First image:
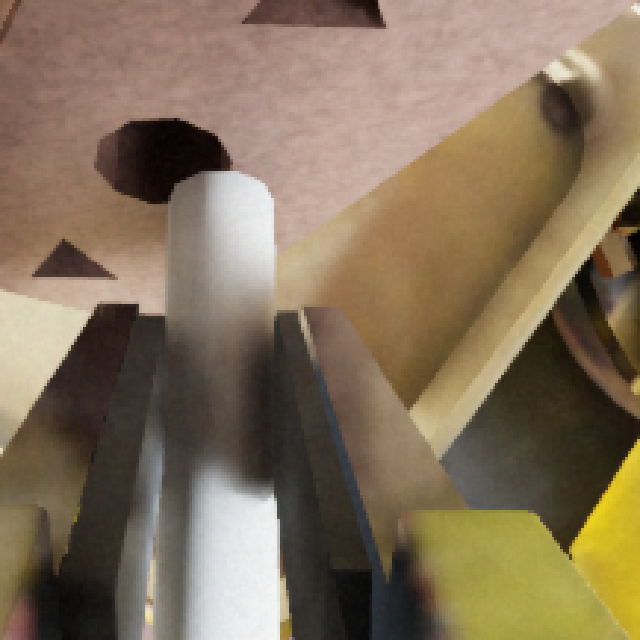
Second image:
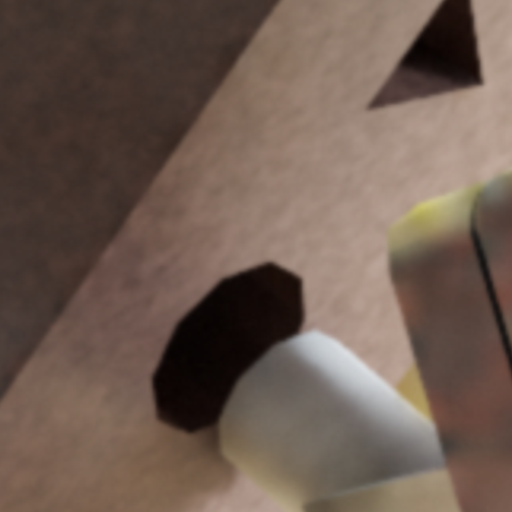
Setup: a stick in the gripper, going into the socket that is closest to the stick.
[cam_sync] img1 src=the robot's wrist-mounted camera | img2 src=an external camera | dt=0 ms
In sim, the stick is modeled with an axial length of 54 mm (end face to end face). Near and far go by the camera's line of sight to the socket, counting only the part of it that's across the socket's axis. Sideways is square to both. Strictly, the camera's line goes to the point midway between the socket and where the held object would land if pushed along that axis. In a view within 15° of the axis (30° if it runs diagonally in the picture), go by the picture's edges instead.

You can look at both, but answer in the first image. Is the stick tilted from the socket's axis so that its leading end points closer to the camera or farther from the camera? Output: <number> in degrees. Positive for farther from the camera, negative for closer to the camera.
-1
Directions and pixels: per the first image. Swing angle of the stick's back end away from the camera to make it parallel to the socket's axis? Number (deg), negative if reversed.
-1
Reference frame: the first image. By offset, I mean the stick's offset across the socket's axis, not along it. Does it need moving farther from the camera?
No.
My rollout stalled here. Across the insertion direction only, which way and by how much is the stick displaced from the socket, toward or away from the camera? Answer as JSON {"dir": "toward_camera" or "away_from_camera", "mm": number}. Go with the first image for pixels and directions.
{"dir": "away_from_camera", "mm": 5.8}
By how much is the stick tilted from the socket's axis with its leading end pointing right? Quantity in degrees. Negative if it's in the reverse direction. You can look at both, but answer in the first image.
+1
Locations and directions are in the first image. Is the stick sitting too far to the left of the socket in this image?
No
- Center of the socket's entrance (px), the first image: (163, 164)
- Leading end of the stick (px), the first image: (220, 202)
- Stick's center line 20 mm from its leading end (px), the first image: (218, 362)
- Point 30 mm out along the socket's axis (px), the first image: (158, 428)
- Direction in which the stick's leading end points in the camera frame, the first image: [0.01, -0.96, 0.29]
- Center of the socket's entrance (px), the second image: (229, 348)
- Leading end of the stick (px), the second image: (280, 398)
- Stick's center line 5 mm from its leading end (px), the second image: (322, 435)
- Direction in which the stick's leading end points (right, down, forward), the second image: [-0.62, -0.60, 0.51]
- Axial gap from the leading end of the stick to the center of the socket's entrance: 0.7 mm
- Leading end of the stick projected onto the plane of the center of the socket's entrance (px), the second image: (274, 392)
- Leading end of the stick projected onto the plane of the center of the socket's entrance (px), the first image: (220, 196)
